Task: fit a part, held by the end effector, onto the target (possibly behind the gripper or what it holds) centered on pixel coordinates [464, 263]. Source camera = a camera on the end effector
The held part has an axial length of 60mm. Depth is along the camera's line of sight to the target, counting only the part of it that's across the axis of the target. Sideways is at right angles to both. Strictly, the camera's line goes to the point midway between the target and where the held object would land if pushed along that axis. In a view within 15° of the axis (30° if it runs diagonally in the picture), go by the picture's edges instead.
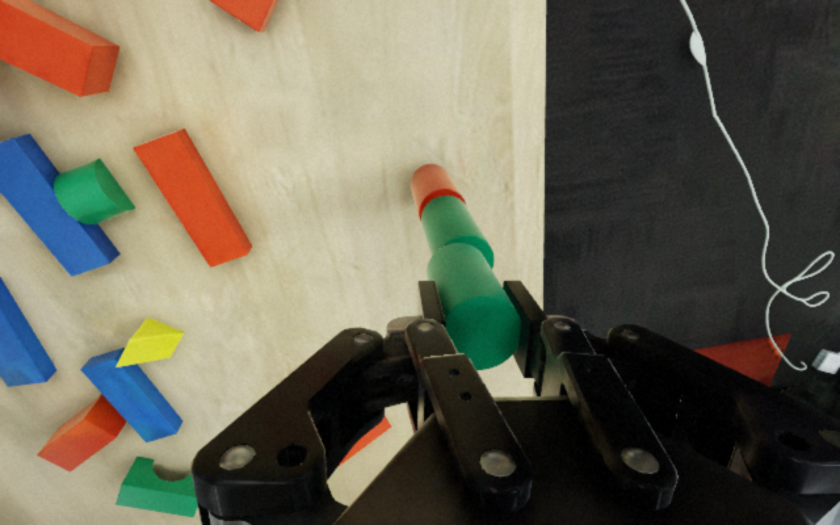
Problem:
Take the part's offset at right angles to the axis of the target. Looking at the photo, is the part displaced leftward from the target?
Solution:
Yes
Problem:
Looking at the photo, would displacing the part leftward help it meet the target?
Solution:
No
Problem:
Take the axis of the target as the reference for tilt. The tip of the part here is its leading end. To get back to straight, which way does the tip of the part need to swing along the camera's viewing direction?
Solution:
Toward the camera
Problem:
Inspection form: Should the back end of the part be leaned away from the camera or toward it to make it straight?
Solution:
The back end should be leaned 7° away from the camera.
